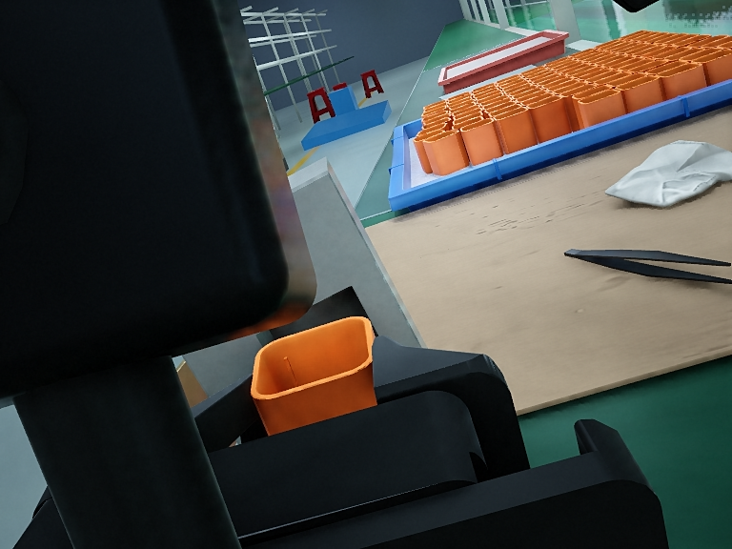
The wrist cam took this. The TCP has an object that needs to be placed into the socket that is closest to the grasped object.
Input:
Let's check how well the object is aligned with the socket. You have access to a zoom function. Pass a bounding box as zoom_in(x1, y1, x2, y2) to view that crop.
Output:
zoom_in(150, 190, 450, 490)
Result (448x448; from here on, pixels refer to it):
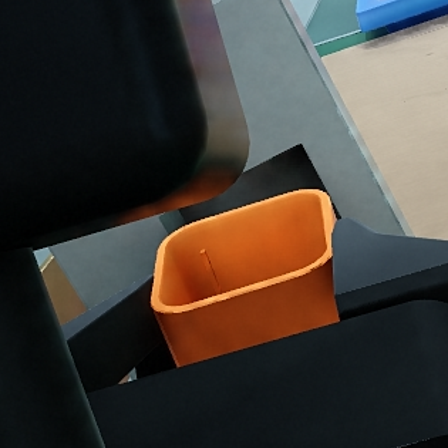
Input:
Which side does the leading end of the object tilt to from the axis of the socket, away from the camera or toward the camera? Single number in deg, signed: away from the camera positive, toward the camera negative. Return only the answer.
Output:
-5
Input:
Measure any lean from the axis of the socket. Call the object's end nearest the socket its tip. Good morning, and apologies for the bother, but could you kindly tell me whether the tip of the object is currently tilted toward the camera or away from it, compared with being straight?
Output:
Toward
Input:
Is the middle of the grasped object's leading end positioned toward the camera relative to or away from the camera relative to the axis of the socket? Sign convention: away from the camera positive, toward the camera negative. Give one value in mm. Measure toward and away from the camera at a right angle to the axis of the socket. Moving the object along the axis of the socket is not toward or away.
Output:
-2.1
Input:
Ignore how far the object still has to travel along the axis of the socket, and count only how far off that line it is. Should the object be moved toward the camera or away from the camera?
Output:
away from the camera
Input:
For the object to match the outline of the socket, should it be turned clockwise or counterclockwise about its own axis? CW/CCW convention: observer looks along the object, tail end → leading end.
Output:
counterclockwise
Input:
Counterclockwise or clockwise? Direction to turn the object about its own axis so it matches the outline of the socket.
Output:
counterclockwise
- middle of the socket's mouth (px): (271, 253)
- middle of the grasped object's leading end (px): (272, 286)
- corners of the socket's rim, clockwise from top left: (157, 216), (301, 142), (381, 289), (242, 358)
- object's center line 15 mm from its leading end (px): (274, 327)
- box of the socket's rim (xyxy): [157, 142, 381, 358]
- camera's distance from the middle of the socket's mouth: 23.8 cm
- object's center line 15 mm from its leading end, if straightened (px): (274, 320)
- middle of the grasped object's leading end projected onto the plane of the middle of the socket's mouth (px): (270, 243)
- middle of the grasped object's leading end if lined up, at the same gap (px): (273, 296)
